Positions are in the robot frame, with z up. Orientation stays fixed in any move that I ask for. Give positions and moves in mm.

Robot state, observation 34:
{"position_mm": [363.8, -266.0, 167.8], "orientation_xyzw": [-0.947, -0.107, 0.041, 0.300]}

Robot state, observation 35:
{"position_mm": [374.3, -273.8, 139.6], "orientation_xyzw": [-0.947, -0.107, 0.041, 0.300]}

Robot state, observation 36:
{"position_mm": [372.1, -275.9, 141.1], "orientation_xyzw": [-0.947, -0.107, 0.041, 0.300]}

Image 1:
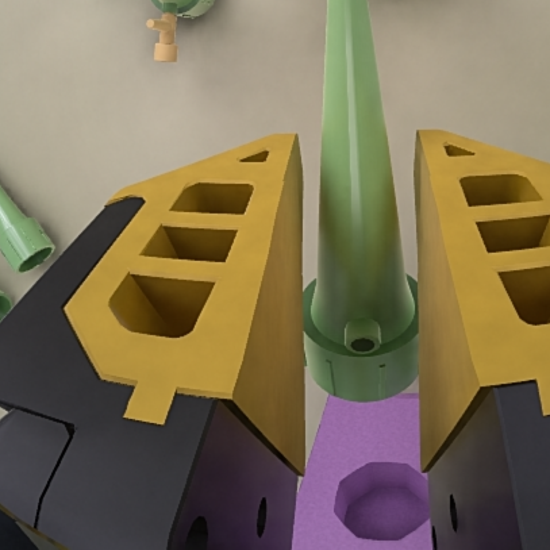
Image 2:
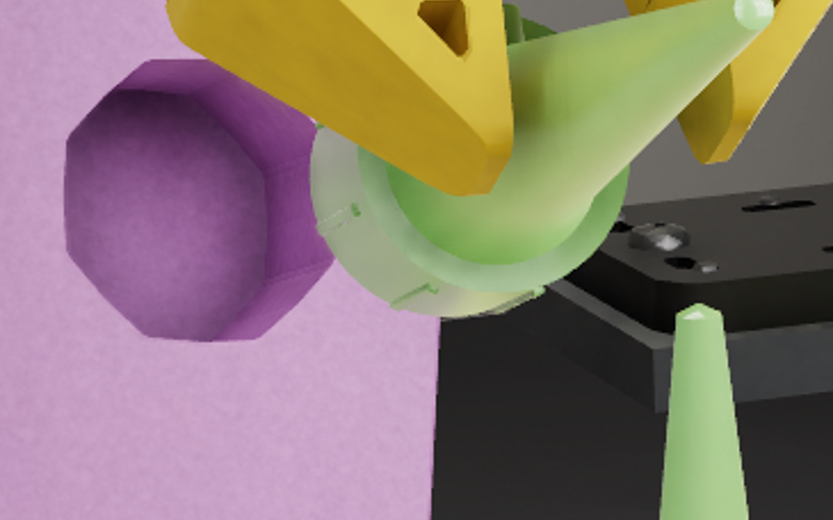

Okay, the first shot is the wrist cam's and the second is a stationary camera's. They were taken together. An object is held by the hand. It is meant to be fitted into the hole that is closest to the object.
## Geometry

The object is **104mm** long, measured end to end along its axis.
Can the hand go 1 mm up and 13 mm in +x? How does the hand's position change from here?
[13.0, 0.0, 1.0]
